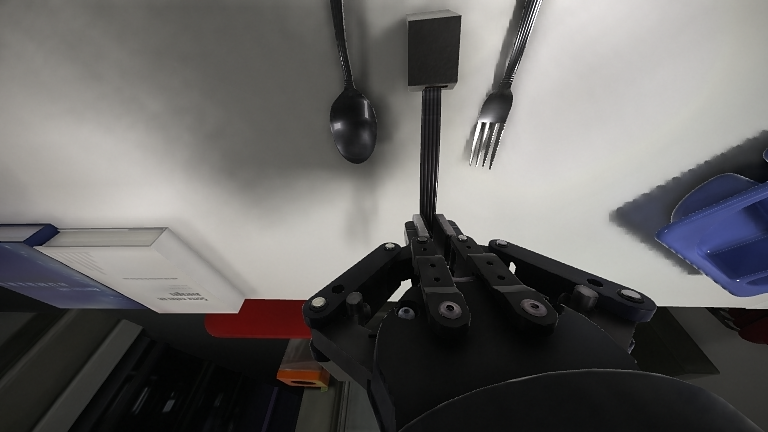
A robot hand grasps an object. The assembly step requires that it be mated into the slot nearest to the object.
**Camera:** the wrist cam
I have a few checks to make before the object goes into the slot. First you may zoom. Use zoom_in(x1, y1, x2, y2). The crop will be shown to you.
zoom_in(370, 50, 470, 150)
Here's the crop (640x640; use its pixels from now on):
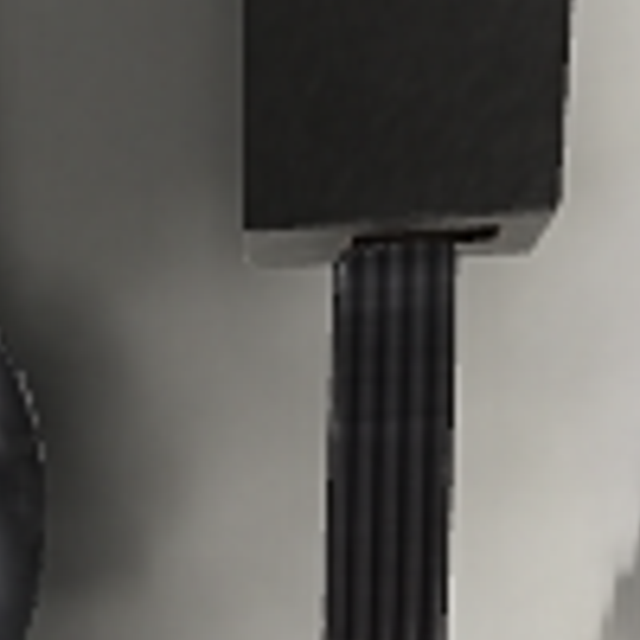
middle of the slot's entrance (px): (424, 238)
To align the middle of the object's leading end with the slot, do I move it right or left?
right
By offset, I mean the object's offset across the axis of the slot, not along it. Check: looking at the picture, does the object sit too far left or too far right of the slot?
Too far left
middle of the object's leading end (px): (395, 248)
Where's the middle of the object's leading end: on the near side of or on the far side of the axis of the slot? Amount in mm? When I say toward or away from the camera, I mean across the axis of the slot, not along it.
Can't tell exactly from this view: probably between 6.0 mm to the near side and 6.0 mm to the far side. A closer look or another angle would help.
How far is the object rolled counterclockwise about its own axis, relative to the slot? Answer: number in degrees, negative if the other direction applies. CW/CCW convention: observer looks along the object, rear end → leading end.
3
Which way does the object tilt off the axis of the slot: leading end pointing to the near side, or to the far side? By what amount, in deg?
0°
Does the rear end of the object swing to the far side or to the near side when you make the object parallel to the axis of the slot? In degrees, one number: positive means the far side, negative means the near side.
0
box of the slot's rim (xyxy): [350, 224, 503, 250]
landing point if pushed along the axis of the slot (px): (396, 233)
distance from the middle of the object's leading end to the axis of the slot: 4.0 mm
